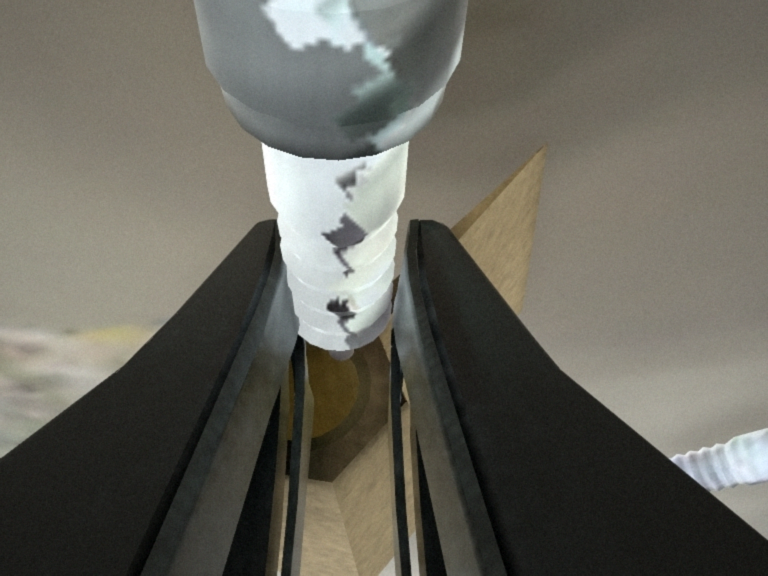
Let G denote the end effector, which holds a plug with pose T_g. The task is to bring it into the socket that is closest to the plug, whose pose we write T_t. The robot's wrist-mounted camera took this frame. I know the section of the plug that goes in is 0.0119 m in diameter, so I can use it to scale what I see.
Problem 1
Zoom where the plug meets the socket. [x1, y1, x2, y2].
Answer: [160, 60, 620, 520]
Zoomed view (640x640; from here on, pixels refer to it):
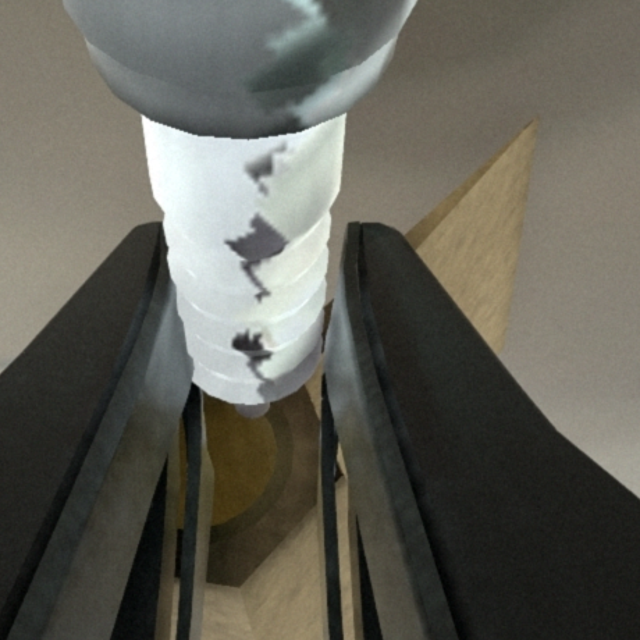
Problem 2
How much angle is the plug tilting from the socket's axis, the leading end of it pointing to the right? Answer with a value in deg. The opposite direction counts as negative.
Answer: -5
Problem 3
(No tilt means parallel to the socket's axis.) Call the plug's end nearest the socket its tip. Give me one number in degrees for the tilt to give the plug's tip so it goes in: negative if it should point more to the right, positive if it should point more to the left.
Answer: -5°
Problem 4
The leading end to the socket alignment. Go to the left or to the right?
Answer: Left
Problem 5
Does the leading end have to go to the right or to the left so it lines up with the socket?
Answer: Left
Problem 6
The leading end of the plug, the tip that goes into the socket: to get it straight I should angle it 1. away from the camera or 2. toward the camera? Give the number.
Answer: 2
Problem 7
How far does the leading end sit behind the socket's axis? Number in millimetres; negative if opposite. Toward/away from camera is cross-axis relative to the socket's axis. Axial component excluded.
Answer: 0.4
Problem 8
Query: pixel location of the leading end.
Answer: [252, 402]
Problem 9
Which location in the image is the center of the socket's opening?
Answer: [195, 454]
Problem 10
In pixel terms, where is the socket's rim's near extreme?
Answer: [211, 527]
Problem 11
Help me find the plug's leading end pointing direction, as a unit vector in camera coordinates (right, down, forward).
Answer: [-0.03, 0.57, 0.82]
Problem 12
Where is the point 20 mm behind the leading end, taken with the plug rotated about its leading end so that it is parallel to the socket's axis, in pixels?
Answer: [222, 251]
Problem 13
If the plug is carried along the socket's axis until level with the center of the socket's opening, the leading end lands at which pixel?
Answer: [258, 434]
